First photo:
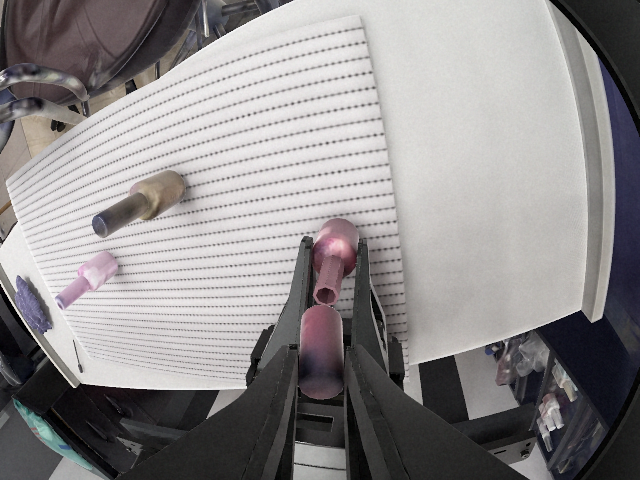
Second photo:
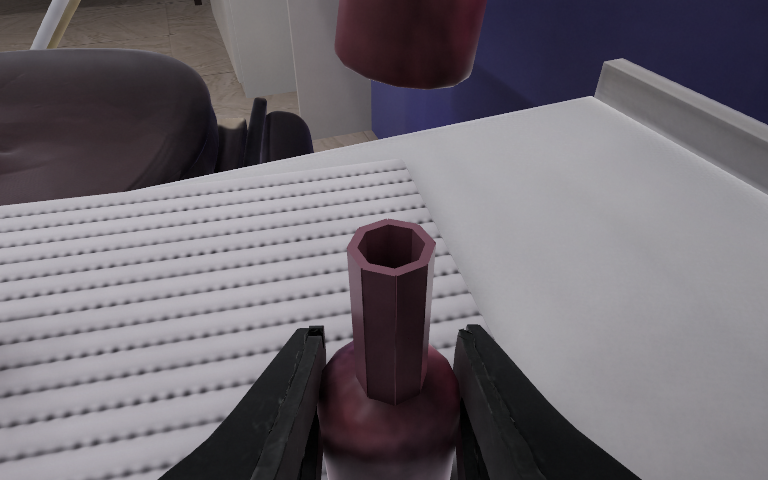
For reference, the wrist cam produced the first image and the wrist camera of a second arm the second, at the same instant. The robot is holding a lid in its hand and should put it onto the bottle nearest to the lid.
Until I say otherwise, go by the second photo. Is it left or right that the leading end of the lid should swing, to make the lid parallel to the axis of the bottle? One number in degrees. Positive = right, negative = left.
8

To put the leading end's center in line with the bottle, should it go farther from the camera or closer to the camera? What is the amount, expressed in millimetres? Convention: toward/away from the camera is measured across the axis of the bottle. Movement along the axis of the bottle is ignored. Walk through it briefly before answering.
The second photo: leading end at [402, 64], bottle at [391, 245]
The first photo: leading end at [321, 320], bottle at [326, 296]
Let g be the gap along the axis, d the offset away from the second photo's camera, and s the offset to the right in the second photo
s ≈ 0.9 mm
In the second photo it looks 21.1 mm out along the axis: 0.77 g + 0.64 d - 0.01 s = 21.1
In the first photo it looks 9.9 mm out along the axis: 0.59 g - 0.8 d - 0.09 s = 9.9
Solving: g = 23.4 mm, d = 4.8 mm
Final answer: 4.8 mm closer

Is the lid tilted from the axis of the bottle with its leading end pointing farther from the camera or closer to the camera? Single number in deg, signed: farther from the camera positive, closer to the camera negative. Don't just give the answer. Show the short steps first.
If it were straight, the lid would be seen about 69° from end-on
It's seen about 72° from end-on
Its rear end leans 72 - 69 = 3° farther from the camera, so its leading end points closer to the camera
Final answer: -3
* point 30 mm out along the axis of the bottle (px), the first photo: [316, 340]
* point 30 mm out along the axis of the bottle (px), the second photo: [394, 19]
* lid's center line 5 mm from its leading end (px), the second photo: [409, 20]
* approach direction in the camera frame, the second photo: [0.00, 0.77, 0.64]
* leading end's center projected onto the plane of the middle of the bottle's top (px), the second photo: [398, 224]
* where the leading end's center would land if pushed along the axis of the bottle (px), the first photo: [328, 287]
